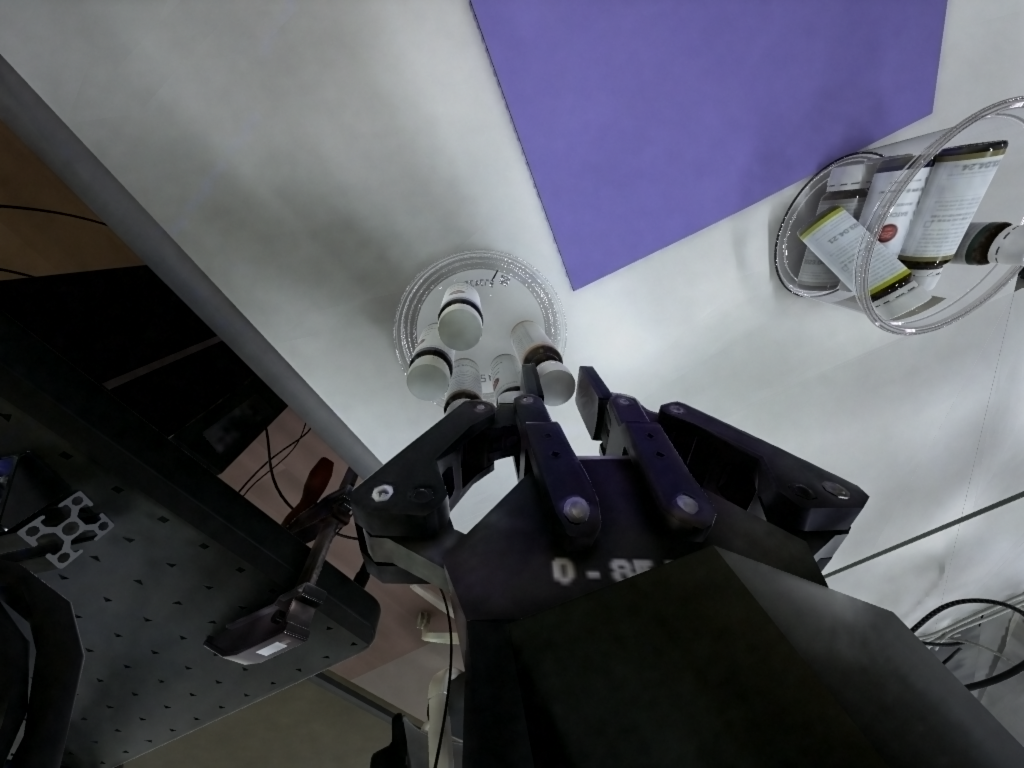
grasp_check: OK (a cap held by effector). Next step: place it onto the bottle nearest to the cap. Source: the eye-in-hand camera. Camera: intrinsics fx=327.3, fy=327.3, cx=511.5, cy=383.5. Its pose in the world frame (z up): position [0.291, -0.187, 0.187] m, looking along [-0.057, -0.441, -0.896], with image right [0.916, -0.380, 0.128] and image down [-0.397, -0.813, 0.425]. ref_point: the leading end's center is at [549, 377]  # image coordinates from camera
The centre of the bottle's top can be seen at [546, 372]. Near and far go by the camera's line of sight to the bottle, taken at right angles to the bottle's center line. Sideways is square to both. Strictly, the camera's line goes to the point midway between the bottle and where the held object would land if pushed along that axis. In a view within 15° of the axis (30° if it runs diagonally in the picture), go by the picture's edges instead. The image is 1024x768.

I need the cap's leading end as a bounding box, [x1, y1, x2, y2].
[531, 360, 568, 394]
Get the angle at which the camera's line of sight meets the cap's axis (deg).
28°
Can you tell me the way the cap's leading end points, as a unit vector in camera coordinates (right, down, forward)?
[-0.12, -0.43, 0.90]
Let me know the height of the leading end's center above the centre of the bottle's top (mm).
3.7 mm
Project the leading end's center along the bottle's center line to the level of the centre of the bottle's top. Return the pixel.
[548, 375]
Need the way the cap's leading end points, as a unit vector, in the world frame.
[0.00, 0.00, -1.00]
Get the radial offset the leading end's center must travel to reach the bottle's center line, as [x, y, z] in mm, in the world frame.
[-0.2, 2.2, 0.0]
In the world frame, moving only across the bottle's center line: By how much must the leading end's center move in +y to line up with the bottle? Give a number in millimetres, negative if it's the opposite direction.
+2.2
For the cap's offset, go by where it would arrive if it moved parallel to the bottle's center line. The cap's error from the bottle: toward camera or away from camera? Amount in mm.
Away from camera, 2.2 mm.
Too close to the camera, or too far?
Too far.
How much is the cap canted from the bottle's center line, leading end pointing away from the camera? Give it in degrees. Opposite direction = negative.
0
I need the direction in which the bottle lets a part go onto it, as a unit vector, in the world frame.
[0.00, 0.00, -1.00]
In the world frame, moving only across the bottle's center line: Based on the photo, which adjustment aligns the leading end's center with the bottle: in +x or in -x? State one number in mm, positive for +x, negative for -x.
-0.2
